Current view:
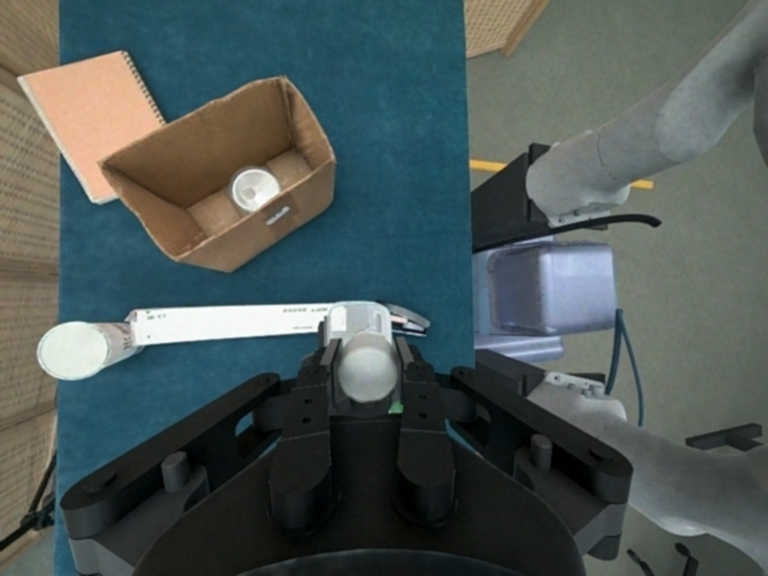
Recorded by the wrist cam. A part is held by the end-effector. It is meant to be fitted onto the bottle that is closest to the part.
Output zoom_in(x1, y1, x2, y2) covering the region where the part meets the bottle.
zoom_in(310, 310, 410, 410)
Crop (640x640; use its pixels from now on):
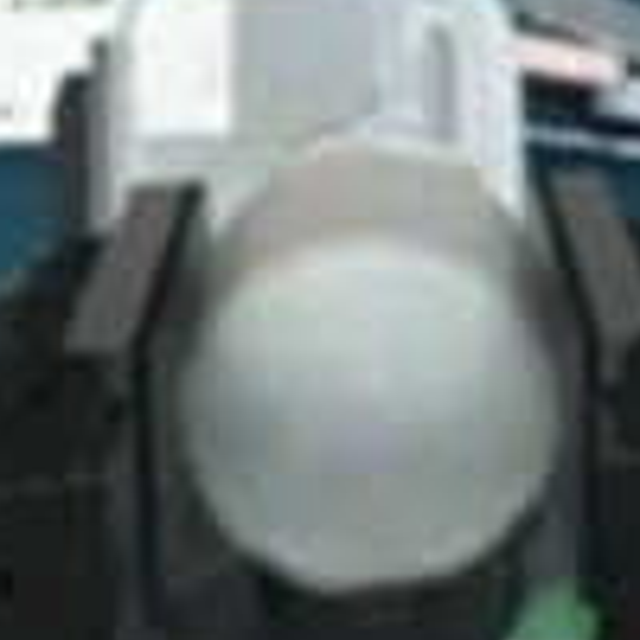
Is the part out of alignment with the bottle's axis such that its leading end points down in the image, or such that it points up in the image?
up
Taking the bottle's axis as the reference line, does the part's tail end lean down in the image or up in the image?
down
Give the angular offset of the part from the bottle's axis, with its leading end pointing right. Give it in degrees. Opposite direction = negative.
+8
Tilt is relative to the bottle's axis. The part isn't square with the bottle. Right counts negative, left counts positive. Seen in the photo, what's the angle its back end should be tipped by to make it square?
-8°
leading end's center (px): x=371, y=312
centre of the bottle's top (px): x=393, y=267
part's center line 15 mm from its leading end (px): x=370, y=391
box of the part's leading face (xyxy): [196, 146, 545, 473]
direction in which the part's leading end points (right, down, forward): [-0.06, -0.16, 0.99]
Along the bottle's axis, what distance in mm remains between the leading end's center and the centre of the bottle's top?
Hard to tell from this far: probably 3 to 22 mm. A closer look would settle it.
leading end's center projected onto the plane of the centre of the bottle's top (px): x=348, y=267
